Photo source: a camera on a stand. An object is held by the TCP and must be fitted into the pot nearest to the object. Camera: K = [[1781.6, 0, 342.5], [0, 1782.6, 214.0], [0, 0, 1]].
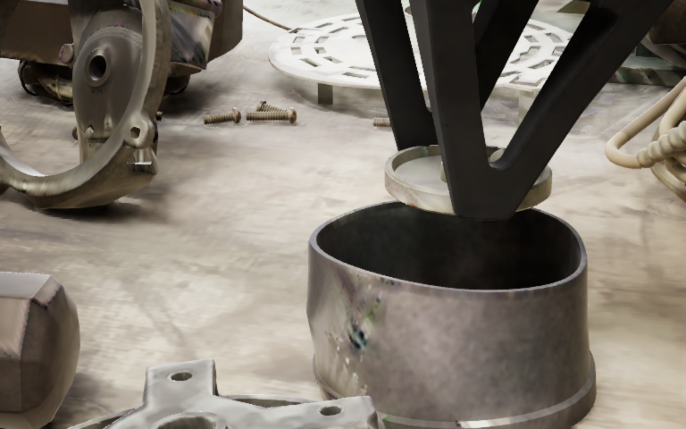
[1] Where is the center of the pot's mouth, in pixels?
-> [451, 240]
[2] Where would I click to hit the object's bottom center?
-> [465, 189]
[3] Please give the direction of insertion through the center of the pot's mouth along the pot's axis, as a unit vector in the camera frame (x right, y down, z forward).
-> [-0.05, 0.94, 0.34]
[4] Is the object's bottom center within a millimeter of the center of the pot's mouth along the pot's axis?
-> no
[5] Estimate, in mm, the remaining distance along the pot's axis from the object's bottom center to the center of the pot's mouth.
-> 14 mm
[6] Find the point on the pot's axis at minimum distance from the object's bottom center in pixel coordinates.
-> [455, 190]
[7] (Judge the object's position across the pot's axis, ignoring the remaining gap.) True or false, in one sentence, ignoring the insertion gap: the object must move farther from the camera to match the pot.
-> False, it must not move farther from the camera.
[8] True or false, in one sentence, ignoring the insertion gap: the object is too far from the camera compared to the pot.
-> True, it is too far from the camera.
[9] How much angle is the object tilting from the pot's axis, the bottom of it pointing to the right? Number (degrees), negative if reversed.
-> 2
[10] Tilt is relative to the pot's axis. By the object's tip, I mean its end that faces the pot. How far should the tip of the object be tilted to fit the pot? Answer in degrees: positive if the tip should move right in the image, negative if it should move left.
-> -2°
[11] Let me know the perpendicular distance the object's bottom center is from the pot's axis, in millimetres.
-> 3 mm
